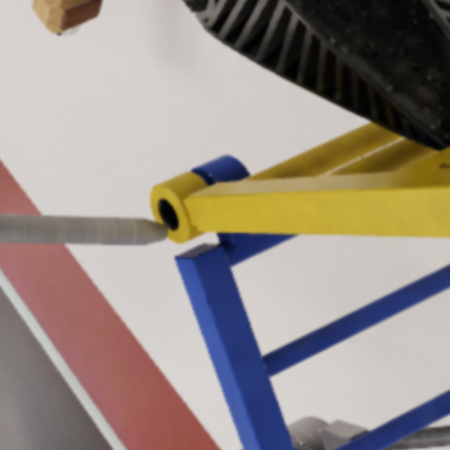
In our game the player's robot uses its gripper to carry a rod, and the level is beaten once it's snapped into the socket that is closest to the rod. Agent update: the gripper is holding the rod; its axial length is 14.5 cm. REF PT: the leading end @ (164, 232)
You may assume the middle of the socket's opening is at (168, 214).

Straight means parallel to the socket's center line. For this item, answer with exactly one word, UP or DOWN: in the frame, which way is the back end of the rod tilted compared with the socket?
UP
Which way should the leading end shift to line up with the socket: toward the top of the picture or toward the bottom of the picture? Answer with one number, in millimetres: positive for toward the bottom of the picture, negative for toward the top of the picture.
-3
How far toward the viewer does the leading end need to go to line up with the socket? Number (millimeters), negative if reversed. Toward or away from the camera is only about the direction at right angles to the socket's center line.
1
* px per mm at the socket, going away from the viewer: 2.1
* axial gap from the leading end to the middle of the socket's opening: 2 mm
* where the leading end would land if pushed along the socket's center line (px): (173, 228)
